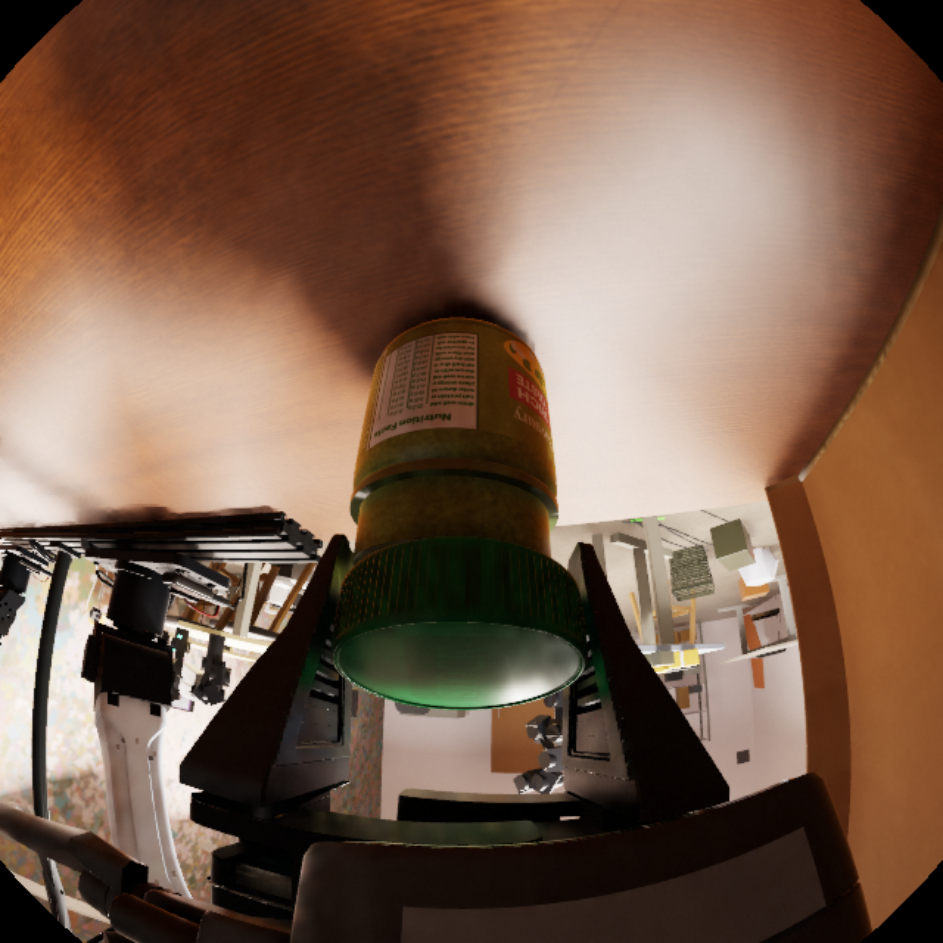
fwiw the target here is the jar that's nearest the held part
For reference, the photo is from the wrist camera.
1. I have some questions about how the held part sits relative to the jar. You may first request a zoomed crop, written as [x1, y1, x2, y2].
[240, 390, 680, 830]
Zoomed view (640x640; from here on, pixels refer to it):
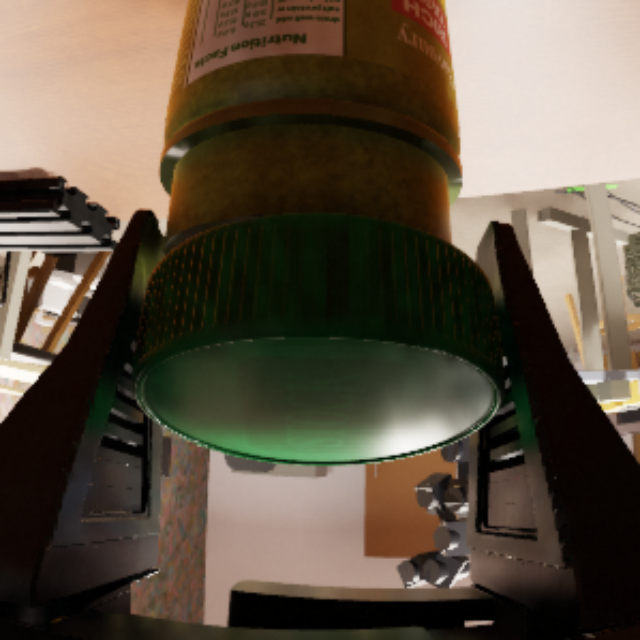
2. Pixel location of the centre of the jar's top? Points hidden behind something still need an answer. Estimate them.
[308, 268]
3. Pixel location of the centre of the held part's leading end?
[319, 321]
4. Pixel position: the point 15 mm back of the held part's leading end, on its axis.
[318, 392]
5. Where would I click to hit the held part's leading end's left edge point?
[148, 311]
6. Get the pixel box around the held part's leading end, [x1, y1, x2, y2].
[147, 212, 493, 387]
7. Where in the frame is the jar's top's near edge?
[308, 215]
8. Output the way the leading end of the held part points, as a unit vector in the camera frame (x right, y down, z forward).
[0.00, -0.67, 0.75]
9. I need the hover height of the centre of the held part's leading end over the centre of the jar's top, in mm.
12.0
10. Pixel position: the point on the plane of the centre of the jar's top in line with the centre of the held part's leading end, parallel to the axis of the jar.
[320, 262]
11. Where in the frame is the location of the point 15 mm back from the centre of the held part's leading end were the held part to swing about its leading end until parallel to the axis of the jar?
[317, 397]
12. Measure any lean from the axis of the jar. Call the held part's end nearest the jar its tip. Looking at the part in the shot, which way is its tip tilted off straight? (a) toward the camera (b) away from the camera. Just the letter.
b
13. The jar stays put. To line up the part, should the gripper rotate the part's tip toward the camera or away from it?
Rotate the tip 18° toward the camera.
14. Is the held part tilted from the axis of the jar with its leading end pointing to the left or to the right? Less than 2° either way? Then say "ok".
ok
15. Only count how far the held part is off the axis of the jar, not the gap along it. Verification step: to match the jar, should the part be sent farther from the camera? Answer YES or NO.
YES
